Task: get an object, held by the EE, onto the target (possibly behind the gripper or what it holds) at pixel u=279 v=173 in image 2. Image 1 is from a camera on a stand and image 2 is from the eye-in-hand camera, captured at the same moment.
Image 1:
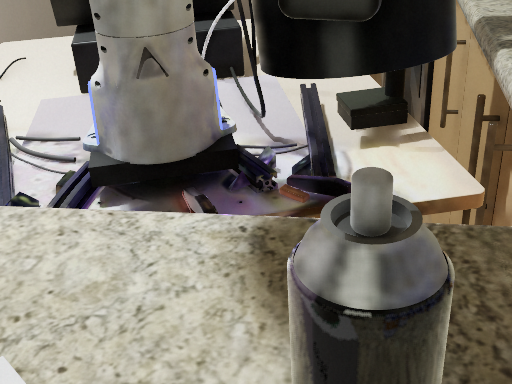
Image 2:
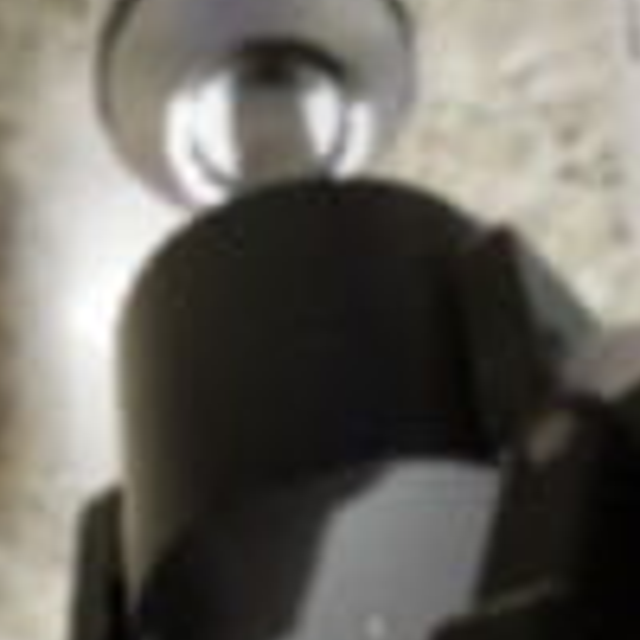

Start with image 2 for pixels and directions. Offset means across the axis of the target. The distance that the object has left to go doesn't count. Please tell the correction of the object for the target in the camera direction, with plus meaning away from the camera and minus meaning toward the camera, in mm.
-7 mm
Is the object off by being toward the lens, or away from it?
Away from the lens, 7 mm.
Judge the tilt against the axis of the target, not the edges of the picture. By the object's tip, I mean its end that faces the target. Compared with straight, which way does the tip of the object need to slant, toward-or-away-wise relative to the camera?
Away from the camera
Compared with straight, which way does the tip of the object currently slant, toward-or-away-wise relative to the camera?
Toward the camera
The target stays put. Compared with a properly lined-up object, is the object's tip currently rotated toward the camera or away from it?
The tip is rotated 8° toward the camera.
